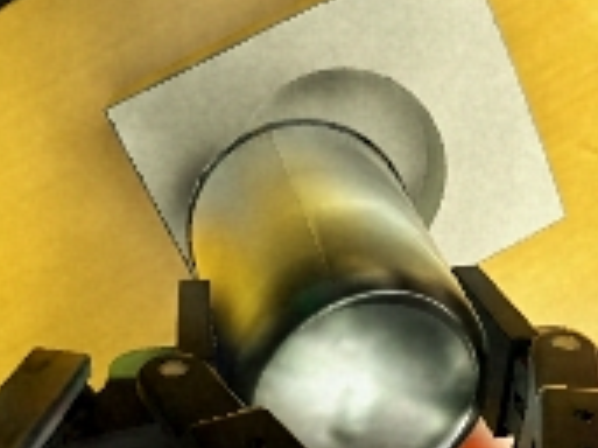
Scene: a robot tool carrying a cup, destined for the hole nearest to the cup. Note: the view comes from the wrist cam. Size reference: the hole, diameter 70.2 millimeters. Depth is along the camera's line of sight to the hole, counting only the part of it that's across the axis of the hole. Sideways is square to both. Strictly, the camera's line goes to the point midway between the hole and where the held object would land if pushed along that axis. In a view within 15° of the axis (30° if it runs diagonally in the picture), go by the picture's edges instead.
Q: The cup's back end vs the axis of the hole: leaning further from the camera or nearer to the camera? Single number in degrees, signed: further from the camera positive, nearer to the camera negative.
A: 1

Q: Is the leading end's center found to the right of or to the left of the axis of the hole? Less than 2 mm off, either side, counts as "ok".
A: left

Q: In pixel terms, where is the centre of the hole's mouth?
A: [341, 178]

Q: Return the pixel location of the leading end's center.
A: [299, 228]

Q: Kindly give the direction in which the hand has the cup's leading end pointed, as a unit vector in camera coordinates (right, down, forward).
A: [0.00, -0.29, 0.96]

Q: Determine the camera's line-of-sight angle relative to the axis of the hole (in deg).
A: 19 degrees

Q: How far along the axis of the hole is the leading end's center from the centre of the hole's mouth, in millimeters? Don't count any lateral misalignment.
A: Hard to tell at this size: about 17 to 43 mm. A closer look would help.

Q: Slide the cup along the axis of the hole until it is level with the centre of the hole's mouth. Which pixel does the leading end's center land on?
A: [288, 205]

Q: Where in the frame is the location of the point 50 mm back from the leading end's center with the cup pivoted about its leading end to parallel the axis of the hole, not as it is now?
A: [330, 298]
